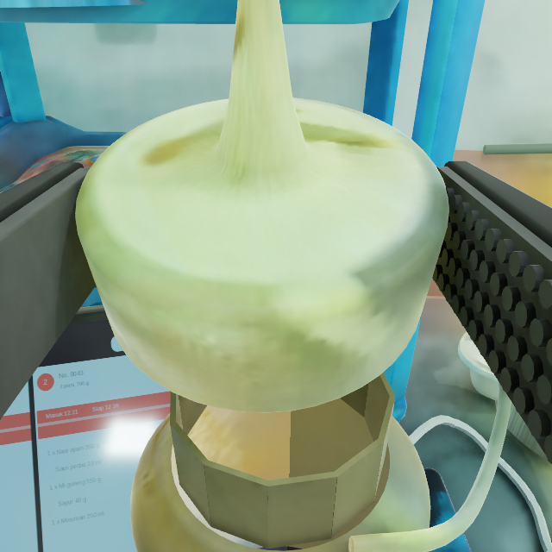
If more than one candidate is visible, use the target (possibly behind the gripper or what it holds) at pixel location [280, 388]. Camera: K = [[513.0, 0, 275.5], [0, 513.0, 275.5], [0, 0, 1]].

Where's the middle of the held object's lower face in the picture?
(265, 278)
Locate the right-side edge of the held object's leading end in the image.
(418, 278)
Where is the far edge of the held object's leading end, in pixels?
(266, 189)
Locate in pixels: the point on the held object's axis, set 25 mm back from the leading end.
(262, 178)
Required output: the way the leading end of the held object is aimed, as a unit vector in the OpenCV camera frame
[0.00, 0.71, 0.70]
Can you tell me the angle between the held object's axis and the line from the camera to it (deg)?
45
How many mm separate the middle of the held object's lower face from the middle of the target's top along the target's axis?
37.1 mm
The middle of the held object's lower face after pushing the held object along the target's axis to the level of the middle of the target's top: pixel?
(266, 404)
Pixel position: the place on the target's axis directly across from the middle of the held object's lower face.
(282, 264)
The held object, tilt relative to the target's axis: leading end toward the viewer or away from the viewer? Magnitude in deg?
13° away
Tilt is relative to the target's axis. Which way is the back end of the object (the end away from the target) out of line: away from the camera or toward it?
Toward it
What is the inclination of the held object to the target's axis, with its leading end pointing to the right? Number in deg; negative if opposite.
0
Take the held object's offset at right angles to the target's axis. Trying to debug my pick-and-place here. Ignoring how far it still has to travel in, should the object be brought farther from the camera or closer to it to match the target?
Farther
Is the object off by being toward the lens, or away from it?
Toward the lens, 5.8 mm.
